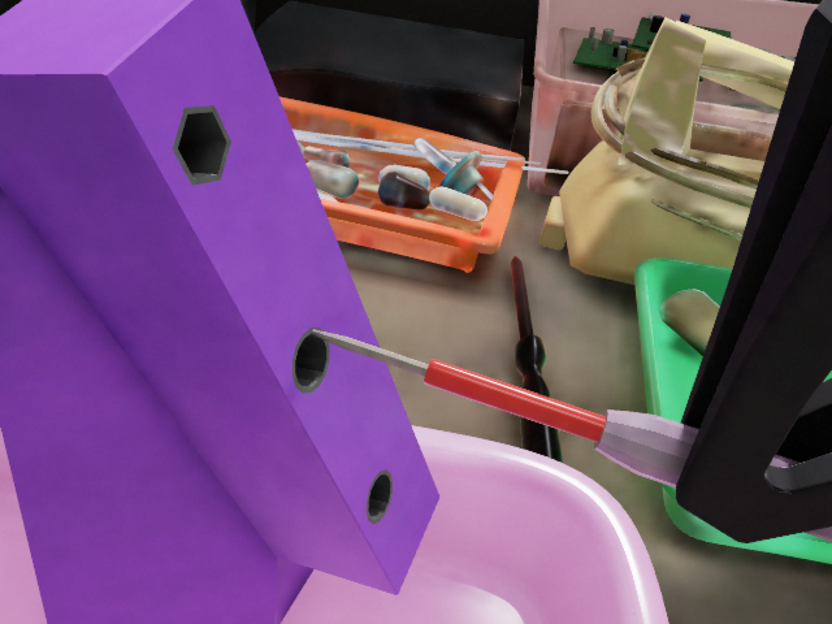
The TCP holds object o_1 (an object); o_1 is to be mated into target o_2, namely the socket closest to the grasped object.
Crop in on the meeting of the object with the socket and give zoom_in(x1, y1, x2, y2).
zoom_in(240, 220, 460, 440)
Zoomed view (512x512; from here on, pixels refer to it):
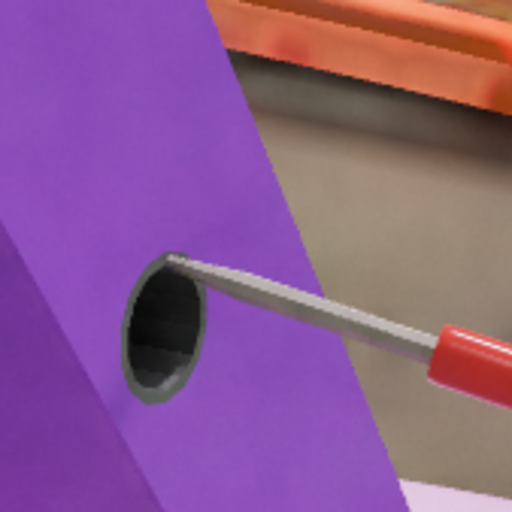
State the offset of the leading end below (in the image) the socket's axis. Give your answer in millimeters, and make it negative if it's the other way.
-5
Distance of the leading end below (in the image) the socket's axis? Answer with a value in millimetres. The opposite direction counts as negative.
-5
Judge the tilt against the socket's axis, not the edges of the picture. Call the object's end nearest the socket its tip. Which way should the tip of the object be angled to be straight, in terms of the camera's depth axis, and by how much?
Away from the camera, 20°
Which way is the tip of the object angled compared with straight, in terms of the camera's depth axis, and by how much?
Toward the camera, 20°
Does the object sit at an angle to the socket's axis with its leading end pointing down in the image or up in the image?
Up
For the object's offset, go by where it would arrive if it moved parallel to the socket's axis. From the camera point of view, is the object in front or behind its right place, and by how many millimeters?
In front, 3 mm
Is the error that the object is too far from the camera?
No
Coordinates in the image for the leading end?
(168, 261)
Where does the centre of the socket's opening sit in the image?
(165, 328)
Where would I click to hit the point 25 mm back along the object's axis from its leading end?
(472, 364)
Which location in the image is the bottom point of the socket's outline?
(153, 393)
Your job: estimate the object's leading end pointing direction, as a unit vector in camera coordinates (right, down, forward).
[-0.94, -0.31, 0.10]
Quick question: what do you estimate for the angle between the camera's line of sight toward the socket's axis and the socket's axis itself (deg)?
58°
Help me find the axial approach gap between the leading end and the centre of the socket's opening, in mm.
1 mm
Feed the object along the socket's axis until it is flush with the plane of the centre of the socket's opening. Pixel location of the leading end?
(156, 259)
